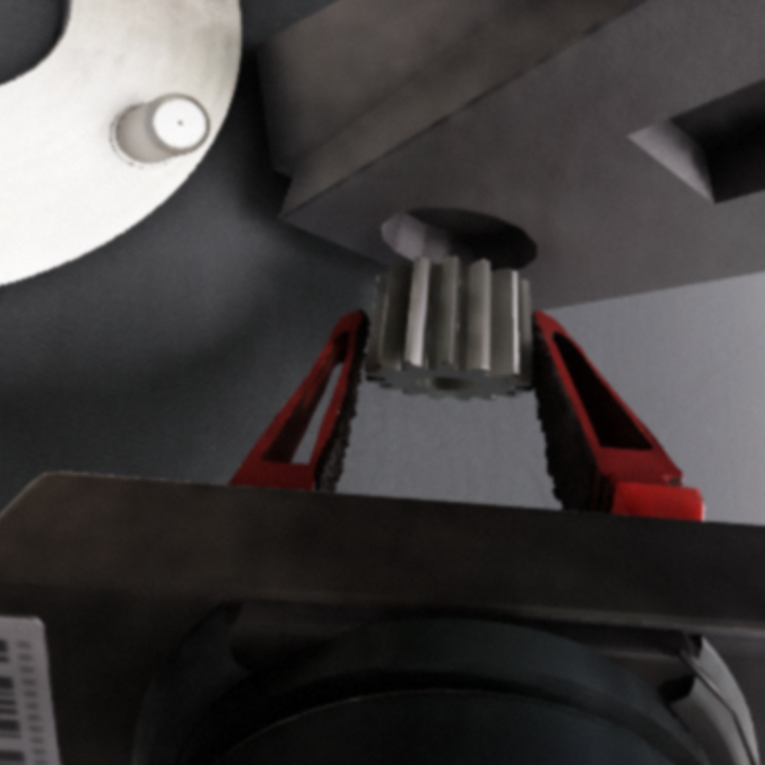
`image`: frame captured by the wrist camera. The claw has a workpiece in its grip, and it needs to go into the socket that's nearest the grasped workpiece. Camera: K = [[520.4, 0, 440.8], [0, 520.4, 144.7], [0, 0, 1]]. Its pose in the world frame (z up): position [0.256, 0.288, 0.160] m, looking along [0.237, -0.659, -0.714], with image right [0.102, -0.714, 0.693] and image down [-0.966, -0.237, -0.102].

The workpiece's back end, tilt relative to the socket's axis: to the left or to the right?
Right
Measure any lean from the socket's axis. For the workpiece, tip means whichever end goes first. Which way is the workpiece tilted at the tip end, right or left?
Left
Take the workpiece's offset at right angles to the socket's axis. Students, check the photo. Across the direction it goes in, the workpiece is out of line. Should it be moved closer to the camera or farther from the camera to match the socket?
Closer
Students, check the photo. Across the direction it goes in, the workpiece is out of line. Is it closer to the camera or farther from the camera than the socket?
Farther
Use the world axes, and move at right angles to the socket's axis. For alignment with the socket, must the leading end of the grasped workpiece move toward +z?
Yes
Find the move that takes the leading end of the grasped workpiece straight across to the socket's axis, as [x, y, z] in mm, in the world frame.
[2.5, 5.0, 4.8]
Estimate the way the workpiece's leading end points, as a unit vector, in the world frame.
[0.93, -0.24, -0.29]
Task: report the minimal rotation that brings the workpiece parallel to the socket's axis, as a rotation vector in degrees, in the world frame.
[-2, -4, -2]
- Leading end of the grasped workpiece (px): (453, 286)
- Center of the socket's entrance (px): (458, 244)
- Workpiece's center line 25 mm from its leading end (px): (448, 383)
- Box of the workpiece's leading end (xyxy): [377, 254, 530, 311]
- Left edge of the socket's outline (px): (381, 233)
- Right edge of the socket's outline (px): (536, 256)
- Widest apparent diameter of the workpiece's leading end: 152 px
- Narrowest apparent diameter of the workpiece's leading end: 55 px
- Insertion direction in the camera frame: [0.15, -0.82, 0.55]
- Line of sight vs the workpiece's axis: 70 deg
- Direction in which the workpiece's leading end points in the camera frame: [0.06, -0.81, 0.58]
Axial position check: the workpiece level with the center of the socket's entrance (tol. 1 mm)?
No
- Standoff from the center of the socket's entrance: 9.3 mm
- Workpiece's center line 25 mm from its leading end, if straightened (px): (440, 382)
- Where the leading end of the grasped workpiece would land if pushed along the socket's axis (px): (457, 255)
